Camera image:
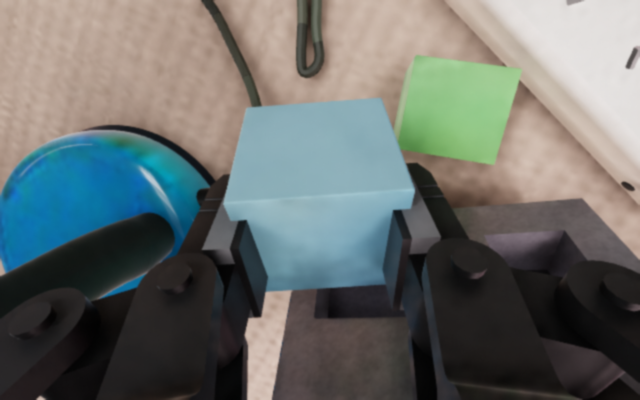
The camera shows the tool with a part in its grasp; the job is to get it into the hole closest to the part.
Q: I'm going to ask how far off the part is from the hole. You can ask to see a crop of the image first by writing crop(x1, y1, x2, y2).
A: crop(160, 60, 500, 400)
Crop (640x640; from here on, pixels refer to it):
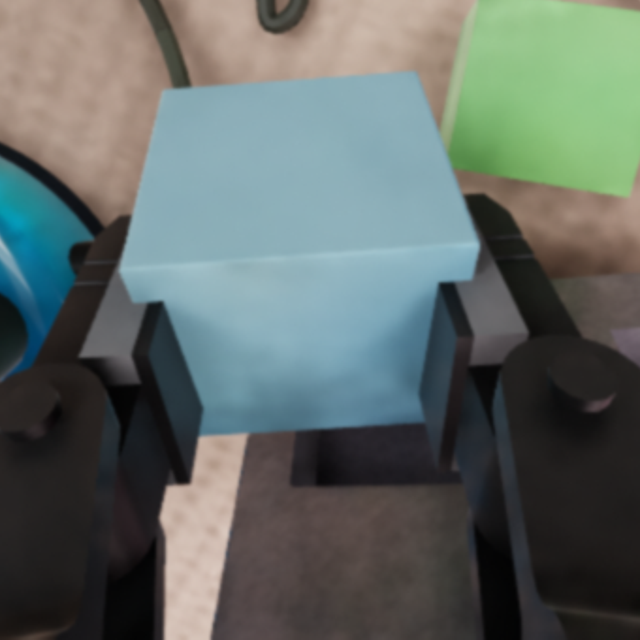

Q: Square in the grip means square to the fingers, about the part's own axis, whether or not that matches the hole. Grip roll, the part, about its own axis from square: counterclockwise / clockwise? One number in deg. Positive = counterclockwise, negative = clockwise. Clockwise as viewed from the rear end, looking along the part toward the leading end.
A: 1

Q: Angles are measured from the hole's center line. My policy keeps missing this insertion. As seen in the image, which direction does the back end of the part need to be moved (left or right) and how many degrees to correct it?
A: Left, 7 degrees

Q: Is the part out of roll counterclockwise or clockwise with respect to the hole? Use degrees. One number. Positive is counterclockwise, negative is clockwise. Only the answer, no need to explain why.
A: 6

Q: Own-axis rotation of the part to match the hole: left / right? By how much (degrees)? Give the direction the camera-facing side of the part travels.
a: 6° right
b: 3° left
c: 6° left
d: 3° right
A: c

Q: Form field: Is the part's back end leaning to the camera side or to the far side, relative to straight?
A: The back end leans 10° to the camera side.

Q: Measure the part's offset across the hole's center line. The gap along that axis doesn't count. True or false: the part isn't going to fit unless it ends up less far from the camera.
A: False

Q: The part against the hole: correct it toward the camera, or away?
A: away
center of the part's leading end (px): (309, 332)
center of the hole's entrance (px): (397, 394)
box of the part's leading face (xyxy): [192, 249, 439, 437]
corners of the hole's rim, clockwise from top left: (306, 330), (485, 318), (523, 482), (289, 487)
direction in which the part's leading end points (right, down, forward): [0.05, 0.67, 0.74]
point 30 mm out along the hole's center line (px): (381, 271)
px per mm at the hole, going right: 5.4
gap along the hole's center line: 21.5 mm
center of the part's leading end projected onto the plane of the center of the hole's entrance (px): (329, 413)
